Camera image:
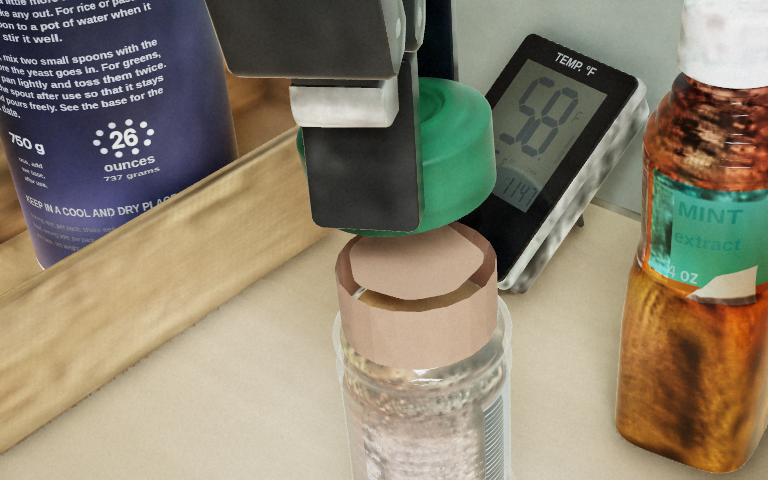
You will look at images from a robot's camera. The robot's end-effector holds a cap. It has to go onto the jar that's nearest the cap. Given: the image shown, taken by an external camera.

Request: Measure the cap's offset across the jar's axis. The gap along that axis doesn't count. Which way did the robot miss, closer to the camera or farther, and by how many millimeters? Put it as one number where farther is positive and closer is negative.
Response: +5.9 mm

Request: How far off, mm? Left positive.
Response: 1.0 mm

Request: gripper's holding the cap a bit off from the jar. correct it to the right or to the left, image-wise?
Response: to the right

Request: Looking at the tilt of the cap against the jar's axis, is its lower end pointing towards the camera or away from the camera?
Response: Towards

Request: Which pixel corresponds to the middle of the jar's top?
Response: [413, 257]

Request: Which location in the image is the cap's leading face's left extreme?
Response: [312, 199]

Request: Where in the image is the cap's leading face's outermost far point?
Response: [401, 142]

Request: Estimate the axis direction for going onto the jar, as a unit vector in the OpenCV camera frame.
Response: [0.08, 0.82, 0.57]

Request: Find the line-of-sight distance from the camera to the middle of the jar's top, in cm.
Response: 25.1 cm

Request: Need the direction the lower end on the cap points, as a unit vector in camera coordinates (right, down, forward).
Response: [0.16, 0.83, 0.54]

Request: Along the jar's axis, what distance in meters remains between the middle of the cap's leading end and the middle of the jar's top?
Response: 0.0149 m

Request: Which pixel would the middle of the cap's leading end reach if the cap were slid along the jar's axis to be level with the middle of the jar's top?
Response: [408, 242]
